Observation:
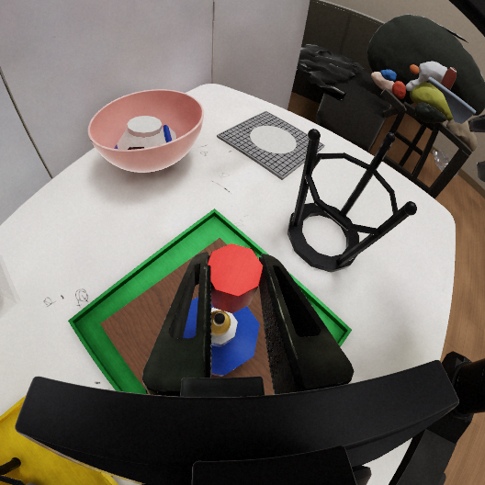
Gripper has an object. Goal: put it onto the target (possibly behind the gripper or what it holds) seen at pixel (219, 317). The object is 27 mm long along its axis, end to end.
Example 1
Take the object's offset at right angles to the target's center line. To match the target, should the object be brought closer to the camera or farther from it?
Closer
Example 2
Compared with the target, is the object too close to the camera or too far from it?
Too far
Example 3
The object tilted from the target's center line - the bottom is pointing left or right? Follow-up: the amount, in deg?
1° right
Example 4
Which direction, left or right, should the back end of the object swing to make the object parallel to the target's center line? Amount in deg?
1° right
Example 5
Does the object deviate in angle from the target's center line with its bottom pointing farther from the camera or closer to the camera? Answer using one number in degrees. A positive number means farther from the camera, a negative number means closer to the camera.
0
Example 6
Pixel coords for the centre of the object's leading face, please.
(229, 290)
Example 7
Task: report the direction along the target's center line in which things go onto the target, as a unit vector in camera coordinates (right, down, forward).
[-0.01, 0.51, 0.86]
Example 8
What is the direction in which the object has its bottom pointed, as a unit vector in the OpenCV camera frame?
[0.01, 0.51, 0.86]
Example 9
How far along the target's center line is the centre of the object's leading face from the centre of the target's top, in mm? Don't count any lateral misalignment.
Can't tell exactly from nearly end-on: probably 19 to 36 mm. A side view would settle it.
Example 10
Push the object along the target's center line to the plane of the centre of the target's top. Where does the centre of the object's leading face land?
(225, 305)
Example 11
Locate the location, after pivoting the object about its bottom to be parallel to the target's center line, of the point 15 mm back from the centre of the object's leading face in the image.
(232, 279)
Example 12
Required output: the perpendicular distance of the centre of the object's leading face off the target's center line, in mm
9
